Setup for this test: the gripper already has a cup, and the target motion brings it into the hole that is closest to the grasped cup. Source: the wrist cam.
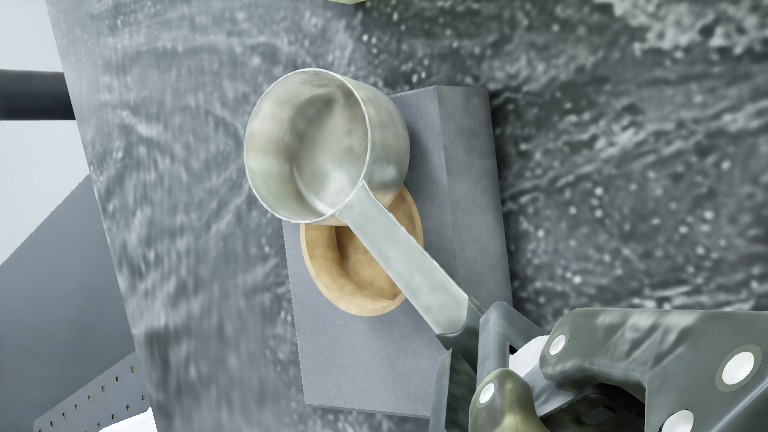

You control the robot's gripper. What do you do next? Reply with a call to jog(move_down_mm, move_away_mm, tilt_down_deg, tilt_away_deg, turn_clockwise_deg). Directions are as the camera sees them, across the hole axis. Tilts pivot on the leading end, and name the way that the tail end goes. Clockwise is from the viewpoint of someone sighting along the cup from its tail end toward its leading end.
jog(25.1, 8.9, 8, 8, 0)
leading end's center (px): [351, 155]
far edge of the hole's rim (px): [305, 241]
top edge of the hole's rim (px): [348, 164]
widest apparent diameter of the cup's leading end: 138 px
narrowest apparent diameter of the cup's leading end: 114 px
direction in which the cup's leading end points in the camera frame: [0.51, 0.04, 0.86]
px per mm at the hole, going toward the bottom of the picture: 3.2
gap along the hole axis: 9 mm
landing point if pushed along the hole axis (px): [369, 154]
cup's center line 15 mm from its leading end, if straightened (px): [317, 157]
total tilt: 11 degrees
